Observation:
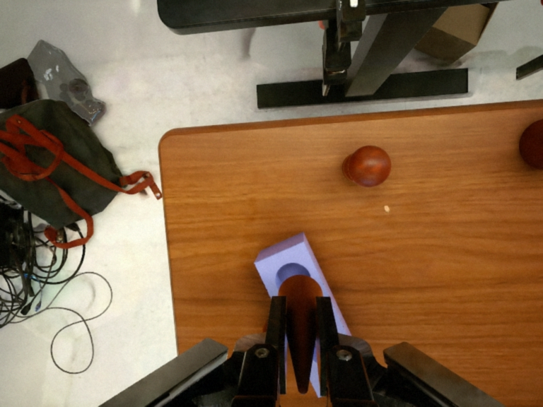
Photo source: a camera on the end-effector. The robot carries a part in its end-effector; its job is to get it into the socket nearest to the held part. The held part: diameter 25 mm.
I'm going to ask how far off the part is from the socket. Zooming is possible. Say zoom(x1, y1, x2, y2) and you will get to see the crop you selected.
zoom(200, 167, 440, 407)
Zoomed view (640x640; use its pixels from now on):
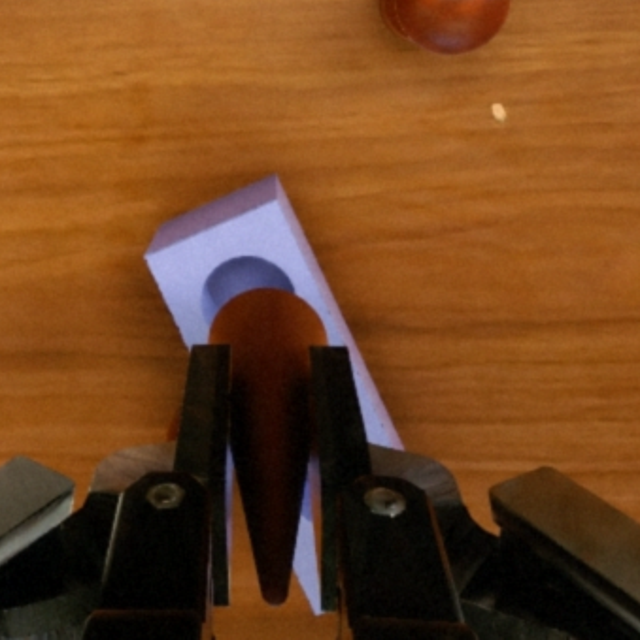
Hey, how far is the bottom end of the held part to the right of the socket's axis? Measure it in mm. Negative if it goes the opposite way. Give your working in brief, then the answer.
Leading end at (267, 345), socket at (248, 302)
Gap along the axis ≈ 56.6 mm
Pushed straight in, it lands at (268, 266)
Its miss has a component of 18.1 px to the right
Scale that way ≈ 3.65 px/mm
Offset = 18.1 / 3.65 = 5.0 mm
Answer: 5.0
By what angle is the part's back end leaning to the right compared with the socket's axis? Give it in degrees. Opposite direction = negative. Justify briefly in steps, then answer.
Leading end at (267, 345)
50 mm back along its center line: (270, 478)
If it were straight, that would be at (267, 472)
The difference has a component of 3.7 px to the right
At about 6.7 px/mm, that's 3.7 / 6.7 = 0.6 mm
Its back end leans asin(0.6 / 50) = 1° that way, so its leading end points to the left
Answer: 1
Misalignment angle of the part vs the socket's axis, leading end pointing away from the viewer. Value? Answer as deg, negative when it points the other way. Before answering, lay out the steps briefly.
Leading end at (267, 345)
50 mm back along its center line: (270, 478)
If it were straight, that would be at (267, 472)
The difference has a component of 5.5 px away from the viewer
At about 6.31 px/mm, that's 5.5 / 6.31 = 0.9 mm
Its back end leans asin(0.9 / 50) = 1° that way, so its leading end points toward the viewer
Answer: -1
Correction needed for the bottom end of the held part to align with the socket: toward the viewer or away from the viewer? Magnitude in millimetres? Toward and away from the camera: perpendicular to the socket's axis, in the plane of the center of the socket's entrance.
10.7 mm away
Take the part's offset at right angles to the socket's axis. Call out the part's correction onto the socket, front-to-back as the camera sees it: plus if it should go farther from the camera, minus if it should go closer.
+10.7 mm
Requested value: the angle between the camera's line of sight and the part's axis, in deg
23
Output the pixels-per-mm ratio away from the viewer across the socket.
3.5
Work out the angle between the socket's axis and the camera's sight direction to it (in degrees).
19
